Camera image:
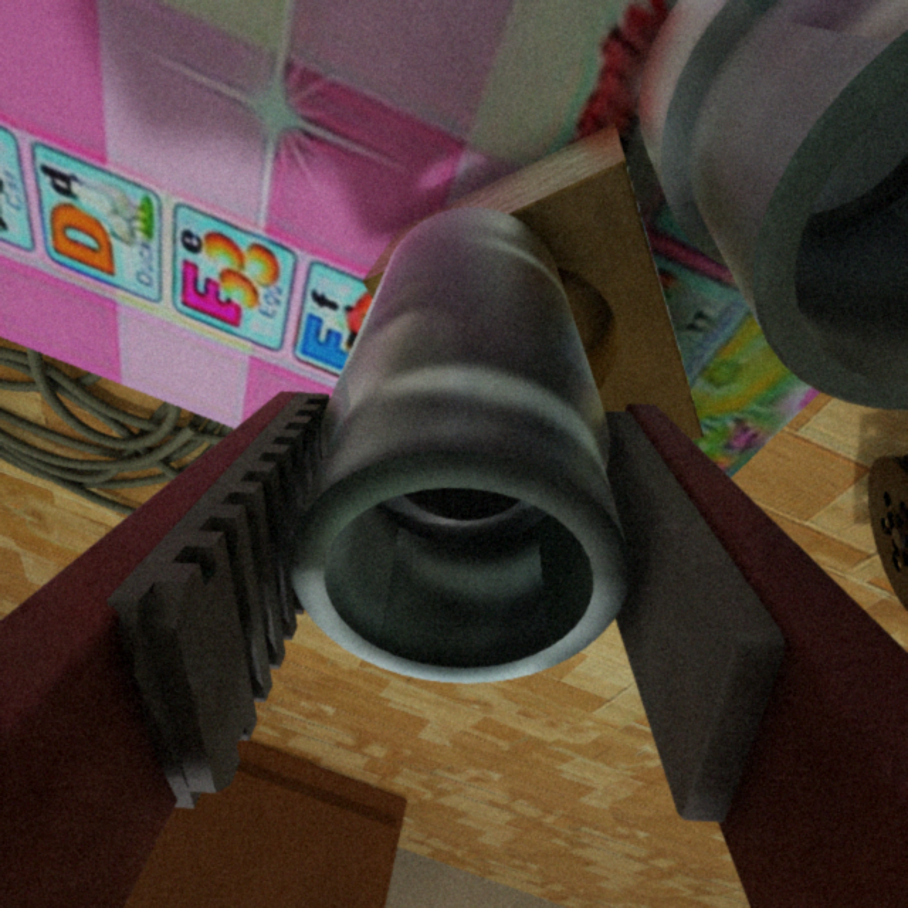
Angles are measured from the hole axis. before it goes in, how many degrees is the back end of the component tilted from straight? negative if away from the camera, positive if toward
+5°
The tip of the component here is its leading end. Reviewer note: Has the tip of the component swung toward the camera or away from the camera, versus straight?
The tip has swung 5° away from the camera.
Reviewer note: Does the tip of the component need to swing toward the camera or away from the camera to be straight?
The tip needs to swing 5° toward the camera.
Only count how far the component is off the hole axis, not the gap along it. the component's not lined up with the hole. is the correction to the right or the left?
to the right
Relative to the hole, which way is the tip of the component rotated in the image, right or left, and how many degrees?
Left, 7 degrees
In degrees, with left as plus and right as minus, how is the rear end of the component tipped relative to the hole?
-7°
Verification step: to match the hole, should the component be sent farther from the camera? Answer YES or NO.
YES
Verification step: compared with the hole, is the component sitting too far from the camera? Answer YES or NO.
NO
